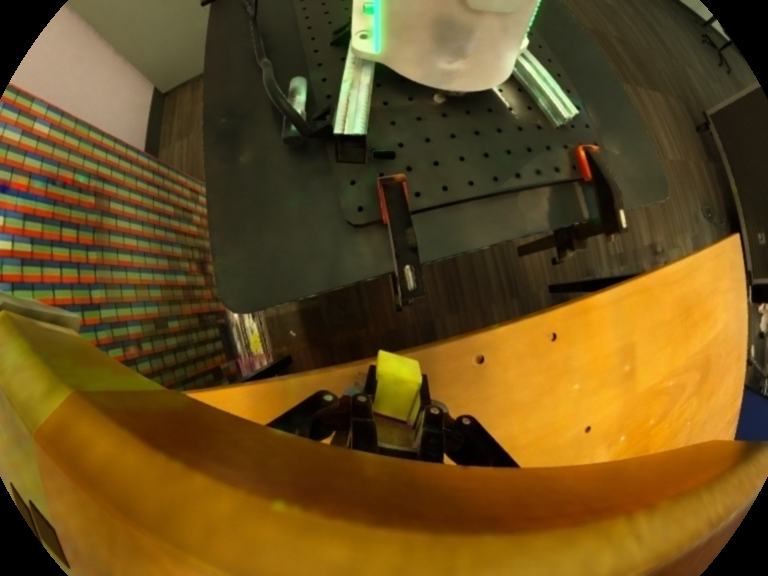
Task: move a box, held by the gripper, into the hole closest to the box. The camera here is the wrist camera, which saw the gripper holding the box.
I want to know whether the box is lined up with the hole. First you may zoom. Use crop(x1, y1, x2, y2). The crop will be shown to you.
crop(330, 350, 430, 450)
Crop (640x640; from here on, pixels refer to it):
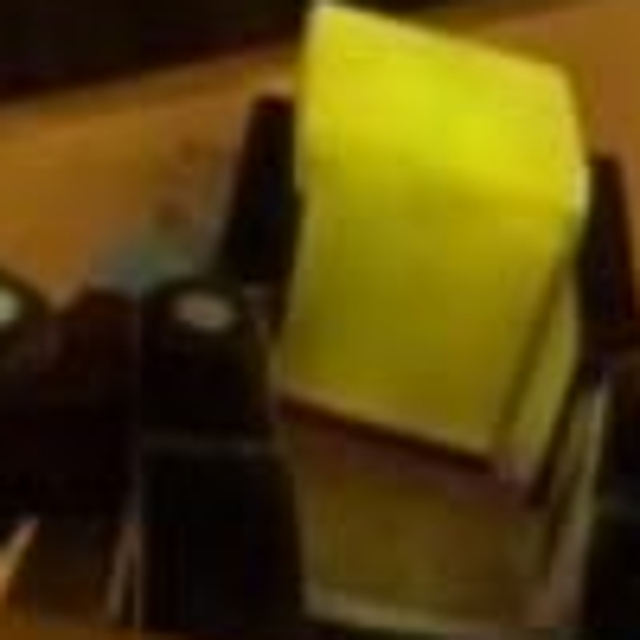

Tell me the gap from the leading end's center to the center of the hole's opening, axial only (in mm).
5.3 mm

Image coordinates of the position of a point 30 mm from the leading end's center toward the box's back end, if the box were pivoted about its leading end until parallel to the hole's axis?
(432, 134)

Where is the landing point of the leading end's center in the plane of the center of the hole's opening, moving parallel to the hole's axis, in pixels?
(365, 376)

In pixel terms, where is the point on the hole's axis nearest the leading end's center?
(410, 331)

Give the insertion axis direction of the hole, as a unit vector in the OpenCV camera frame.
[-0.19, 0.93, 0.32]

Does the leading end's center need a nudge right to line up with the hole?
yes

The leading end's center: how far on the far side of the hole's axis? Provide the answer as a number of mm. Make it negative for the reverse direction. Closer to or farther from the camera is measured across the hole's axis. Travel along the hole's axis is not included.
-3.7

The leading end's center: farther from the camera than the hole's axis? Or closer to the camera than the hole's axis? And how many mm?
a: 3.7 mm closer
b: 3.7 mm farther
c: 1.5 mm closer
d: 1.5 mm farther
a

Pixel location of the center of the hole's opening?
(400, 364)

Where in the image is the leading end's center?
(374, 343)
